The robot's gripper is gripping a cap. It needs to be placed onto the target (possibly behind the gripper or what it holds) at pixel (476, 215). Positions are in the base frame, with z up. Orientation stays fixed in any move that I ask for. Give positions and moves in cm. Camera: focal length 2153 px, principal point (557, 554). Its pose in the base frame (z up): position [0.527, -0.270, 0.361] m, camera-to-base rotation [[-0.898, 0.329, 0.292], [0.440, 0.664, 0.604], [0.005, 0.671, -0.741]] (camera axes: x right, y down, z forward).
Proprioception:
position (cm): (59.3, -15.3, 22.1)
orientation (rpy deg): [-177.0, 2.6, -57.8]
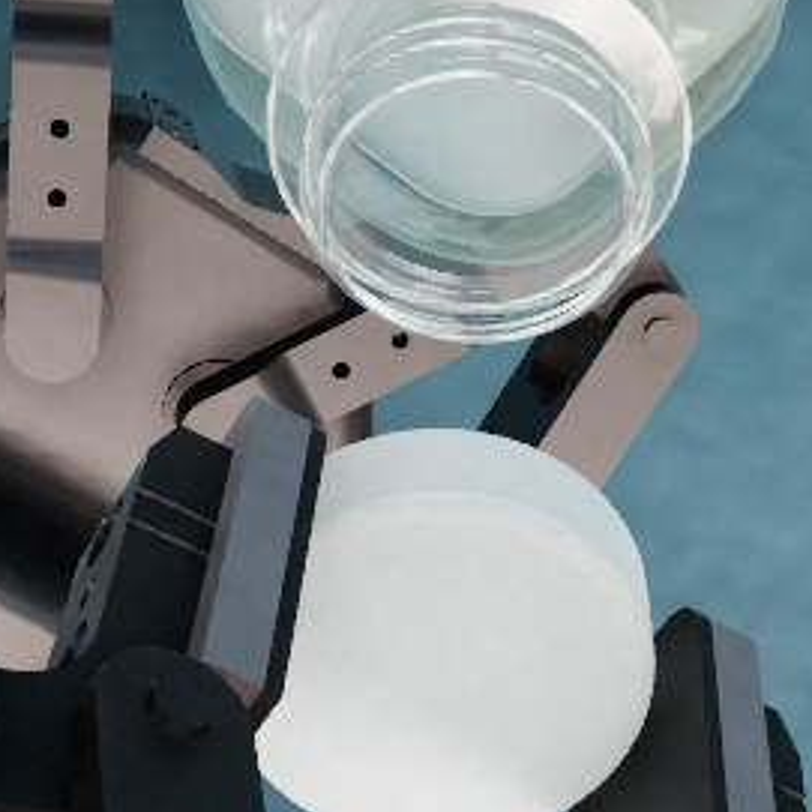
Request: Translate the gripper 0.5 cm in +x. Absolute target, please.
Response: (59.8, -15.3, 22.1)
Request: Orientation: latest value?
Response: [-177.0, 2.6, -57.8]
